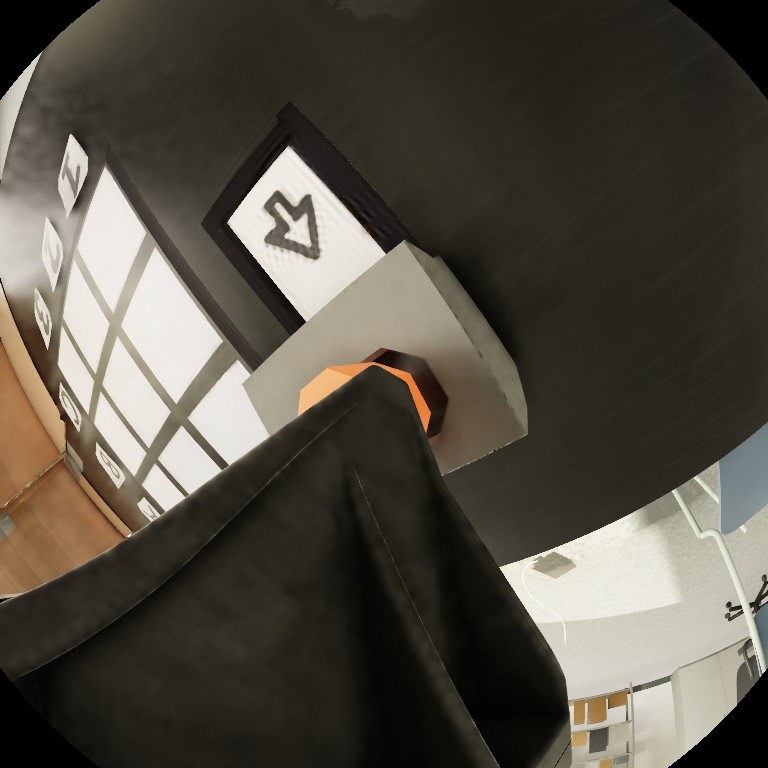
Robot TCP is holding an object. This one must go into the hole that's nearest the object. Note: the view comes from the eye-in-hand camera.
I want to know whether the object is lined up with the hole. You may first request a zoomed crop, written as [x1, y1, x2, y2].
[270, 290, 510, 530]
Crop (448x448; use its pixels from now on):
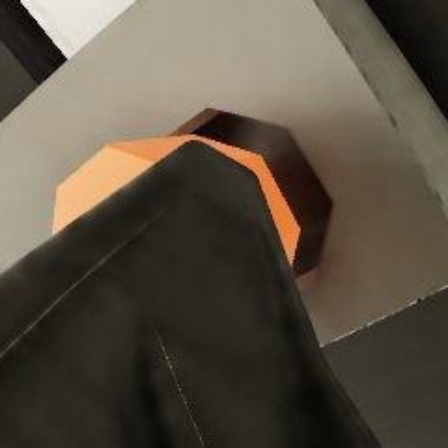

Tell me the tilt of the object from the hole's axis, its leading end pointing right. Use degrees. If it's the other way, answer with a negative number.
10

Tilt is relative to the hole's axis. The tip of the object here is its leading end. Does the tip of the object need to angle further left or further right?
Further left

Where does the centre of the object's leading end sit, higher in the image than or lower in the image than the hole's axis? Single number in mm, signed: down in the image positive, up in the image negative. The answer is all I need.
3

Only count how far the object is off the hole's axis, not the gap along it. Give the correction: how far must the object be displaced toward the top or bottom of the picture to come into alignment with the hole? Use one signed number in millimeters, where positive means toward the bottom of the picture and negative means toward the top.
-3 mm

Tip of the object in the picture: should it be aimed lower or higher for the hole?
higher
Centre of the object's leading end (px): [210, 234]
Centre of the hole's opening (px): [228, 214]
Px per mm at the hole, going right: 5.8
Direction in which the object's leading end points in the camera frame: [0.55, -0.12, 0.83]
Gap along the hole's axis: 4 mm
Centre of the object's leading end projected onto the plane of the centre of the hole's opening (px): [219, 228]
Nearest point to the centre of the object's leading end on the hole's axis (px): [218, 220]
